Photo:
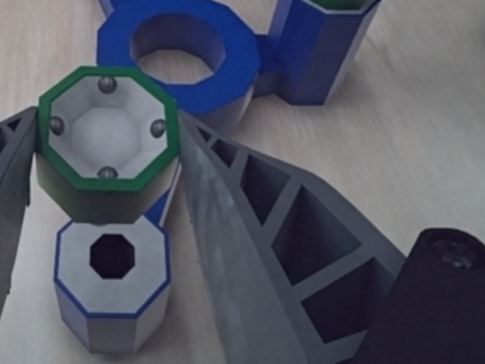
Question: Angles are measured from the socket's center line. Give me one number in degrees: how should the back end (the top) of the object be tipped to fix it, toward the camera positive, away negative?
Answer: -3°

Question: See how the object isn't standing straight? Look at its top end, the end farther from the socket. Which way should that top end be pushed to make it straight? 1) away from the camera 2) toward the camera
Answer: 1

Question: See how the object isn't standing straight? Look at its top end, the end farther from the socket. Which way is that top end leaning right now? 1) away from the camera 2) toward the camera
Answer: 2

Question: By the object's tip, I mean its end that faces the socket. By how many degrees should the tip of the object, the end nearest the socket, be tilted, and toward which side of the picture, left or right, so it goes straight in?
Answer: 3° to the right

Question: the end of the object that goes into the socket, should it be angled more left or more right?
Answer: right

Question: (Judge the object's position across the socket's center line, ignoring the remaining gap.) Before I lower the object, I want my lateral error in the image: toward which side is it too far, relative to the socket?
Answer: The left.

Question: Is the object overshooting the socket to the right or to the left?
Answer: left

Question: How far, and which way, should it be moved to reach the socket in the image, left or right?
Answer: 3 mm right
